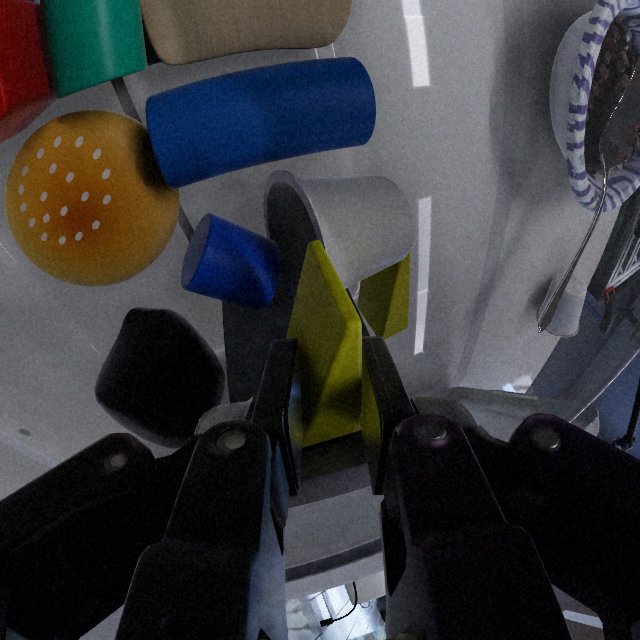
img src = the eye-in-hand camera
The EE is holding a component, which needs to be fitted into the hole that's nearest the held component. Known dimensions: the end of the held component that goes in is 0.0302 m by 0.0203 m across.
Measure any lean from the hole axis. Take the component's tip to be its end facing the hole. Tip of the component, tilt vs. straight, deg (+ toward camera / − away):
2°
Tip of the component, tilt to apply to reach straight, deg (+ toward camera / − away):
-2°
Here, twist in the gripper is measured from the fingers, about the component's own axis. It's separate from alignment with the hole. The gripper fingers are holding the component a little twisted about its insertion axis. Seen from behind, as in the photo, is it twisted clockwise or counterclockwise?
Counterclockwise
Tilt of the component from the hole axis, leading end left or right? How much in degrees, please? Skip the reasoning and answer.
1° left
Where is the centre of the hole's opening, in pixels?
[310, 403]
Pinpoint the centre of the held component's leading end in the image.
[317, 398]
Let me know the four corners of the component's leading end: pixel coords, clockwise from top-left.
[278, 370], [333, 354], [362, 430], [298, 449]
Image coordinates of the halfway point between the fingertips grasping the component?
[325, 369]
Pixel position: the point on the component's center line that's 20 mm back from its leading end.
[307, 362]
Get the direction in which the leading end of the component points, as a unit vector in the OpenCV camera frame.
[0.13, 0.68, 0.73]
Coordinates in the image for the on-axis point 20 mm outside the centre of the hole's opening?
[299, 370]
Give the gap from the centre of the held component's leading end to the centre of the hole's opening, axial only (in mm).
1.5
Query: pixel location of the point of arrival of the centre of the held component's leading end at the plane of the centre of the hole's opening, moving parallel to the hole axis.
[318, 400]
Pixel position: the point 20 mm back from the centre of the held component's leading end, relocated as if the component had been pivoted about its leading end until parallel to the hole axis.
[307, 364]
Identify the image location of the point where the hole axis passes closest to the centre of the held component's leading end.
[309, 401]
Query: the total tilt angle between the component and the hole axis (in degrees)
2
